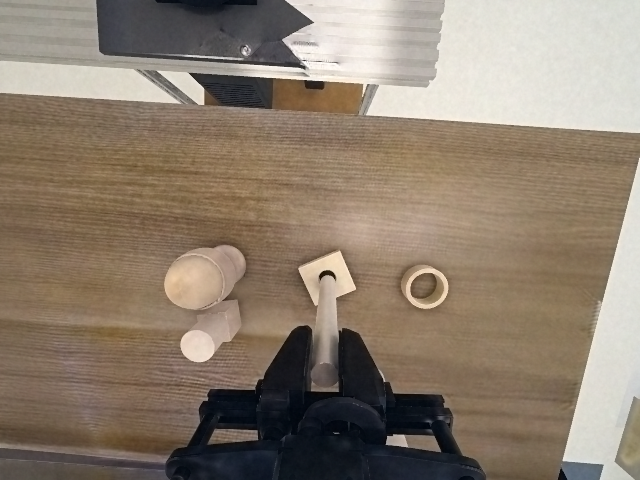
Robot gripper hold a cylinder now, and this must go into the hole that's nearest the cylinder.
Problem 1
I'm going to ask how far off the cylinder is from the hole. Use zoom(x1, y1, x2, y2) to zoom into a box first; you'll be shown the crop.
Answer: zoom(280, 220, 380, 320)
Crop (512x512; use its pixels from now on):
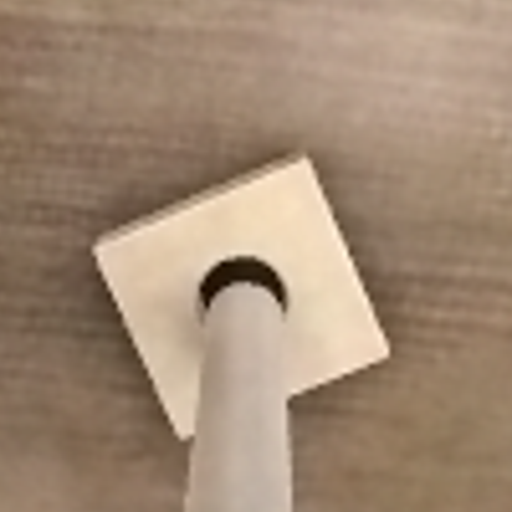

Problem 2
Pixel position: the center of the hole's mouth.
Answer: [241, 300]

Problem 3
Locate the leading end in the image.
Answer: [244, 318]

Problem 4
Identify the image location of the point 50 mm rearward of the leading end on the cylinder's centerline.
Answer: [244, 444]

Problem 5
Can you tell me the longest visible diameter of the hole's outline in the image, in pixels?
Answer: 88 px

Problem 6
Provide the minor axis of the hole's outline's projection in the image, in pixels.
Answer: 85 px

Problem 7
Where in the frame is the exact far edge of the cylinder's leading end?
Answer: [245, 354]

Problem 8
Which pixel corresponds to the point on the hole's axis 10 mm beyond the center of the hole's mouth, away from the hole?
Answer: [242, 316]

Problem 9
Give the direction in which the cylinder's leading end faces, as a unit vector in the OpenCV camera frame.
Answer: [0.03, -0.21, 0.98]

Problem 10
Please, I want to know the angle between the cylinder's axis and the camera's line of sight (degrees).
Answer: 22°

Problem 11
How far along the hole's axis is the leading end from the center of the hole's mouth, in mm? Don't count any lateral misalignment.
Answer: Hard to tell at this size: about 0 to 17 mm. A closer look would help.

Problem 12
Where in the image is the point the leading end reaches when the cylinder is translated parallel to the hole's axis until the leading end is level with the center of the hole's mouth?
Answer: [244, 317]

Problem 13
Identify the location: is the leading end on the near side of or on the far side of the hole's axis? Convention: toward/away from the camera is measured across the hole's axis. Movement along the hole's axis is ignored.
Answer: Far side

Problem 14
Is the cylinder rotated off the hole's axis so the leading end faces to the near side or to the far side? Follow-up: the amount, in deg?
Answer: Near side, 4°

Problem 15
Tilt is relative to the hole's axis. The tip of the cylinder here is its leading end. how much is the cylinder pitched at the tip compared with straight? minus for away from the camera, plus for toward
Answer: +4°
